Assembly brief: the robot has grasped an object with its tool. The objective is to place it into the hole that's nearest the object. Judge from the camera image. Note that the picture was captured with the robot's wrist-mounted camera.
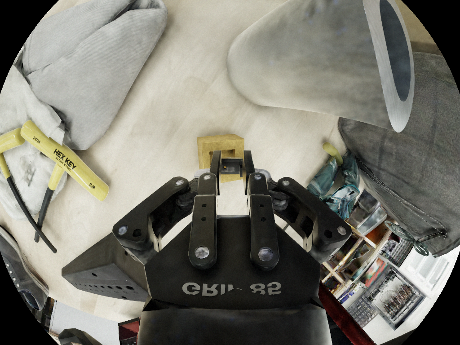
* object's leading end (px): (231, 165)
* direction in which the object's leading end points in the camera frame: [-0.01, -0.40, 0.92]
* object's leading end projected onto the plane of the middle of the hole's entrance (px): (227, 161)
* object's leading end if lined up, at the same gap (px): (226, 164)
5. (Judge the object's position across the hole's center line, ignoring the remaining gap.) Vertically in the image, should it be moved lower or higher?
Higher
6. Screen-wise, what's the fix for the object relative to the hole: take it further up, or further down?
Take it further up on the screen.
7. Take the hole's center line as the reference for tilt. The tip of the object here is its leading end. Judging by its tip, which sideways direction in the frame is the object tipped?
Right
